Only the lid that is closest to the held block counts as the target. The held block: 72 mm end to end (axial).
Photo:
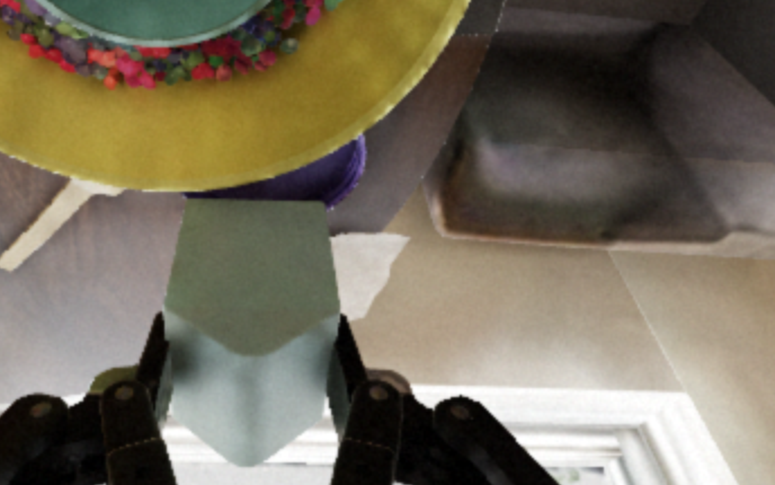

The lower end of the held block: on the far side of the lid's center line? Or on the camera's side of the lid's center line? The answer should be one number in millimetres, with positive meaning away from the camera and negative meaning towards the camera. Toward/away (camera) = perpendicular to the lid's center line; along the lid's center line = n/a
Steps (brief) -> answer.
Leading end at (253, 252), lid at (266, 165)
Gap along the axis ≈ 57.9 mm
Pushed straight in, it lands at (253, 151)
Its miss has a component of 13.6 px towards the camera
Scale that way ≈ 1.54 px/mm
Offset = 13.6 / 1.54 = 8.8 mm
Answer: -8.8
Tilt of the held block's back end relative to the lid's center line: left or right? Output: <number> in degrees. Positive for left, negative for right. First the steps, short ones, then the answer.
Leading end at (253, 252)
50 mm back along its center line: (251, 355)
If it were straight, that would be at (253, 376)
The difference has a component of 1.3 px left
At about 3.12 px/mm, that's 1.3 / 3.12 = 0.4 mm
Its back end leans asin(0.4 / 50) = 0° that way
Answer: 0
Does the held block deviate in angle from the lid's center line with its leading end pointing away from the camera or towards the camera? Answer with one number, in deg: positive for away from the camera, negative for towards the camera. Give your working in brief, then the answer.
Leading end at (253, 252)
50 mm back along its center line: (251, 355)
If it were straight, that would be at (253, 376)
The difference has a component of 16.4 px towards the camera
At about 1.4 px/mm, that's 16.4 / 1.4 = 11.7 mm
Its back end leans asin(11.7 / 50) = 14° that way, so its leading end points away from the camera
Answer: 14
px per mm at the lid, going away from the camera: 1.5
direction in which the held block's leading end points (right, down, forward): [-0.02, -0.54, 0.84]
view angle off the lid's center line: 44°
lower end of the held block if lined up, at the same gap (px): (268, 265)
